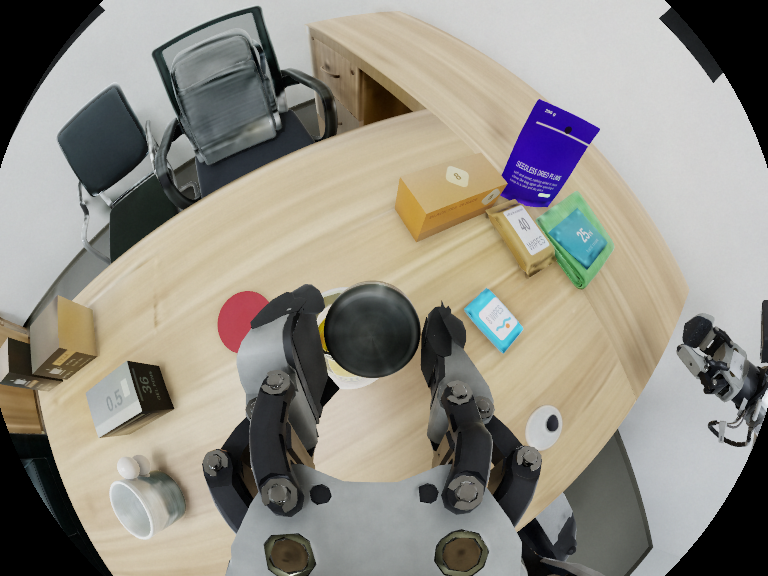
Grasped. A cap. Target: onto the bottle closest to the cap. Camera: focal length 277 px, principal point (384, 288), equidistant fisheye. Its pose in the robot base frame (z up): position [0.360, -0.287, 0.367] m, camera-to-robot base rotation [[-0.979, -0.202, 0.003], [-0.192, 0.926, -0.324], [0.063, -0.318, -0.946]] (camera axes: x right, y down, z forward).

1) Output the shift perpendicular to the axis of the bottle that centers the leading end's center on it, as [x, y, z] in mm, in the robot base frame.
[16.7, 0.8, 0.0]

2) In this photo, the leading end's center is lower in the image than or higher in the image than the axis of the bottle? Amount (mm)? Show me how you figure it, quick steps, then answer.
Leading end at (372, 323), bottle at (340, 322)
Gap along the axis ≈ 11.2 mm
Pushed straight on, it lands at (372, 328)
Its miss has a component of 4.7 px down in the image
Scale that way ≈ 1.91 px/mm
Offset = 4.7 / 1.91 = 2.5 mm
So: lower, 2.5 mm

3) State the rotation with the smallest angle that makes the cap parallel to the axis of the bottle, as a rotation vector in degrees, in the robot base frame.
[25, 2, 0]

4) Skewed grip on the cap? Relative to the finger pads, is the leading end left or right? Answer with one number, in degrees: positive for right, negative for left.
1

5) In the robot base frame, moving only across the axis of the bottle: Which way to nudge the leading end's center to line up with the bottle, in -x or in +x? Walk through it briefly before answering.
Move right ≈ -16.6 mm, along [-0.98, -0.19, 0.00]
Move down in the image ≈ -2.4 mm, along [-0.19, 0.98, 0.00]
x: -16.6 × -0.98 + -2.4 × -0.19 = 16.7 mm
So: +x

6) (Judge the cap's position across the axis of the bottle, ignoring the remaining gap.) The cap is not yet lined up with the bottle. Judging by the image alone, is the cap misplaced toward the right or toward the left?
Toward the right

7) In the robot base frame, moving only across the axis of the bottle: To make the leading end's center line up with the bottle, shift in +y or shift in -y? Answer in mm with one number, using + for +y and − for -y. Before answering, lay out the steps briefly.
Move right ≈ -16.6 mm, along [-0.98, -0.19, 0.00]
Move down in the image ≈ -2.4 mm, along [-0.19, 0.98, 0.00]
y: -16.6 × -0.19 + -2.4 × 0.98 = 0.8 mm
So: 0.8

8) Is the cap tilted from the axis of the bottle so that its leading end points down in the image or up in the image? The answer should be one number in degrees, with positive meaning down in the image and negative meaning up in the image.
-25

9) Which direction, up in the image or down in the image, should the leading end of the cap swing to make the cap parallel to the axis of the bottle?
down

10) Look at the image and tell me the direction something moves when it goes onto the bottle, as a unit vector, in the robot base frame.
[0.00, 0.00, -1.00]
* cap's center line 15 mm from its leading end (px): (372, 332)
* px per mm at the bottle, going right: 1.9
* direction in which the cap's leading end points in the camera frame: [-0.01, -0.12, 0.99]
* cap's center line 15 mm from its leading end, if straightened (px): (373, 317)
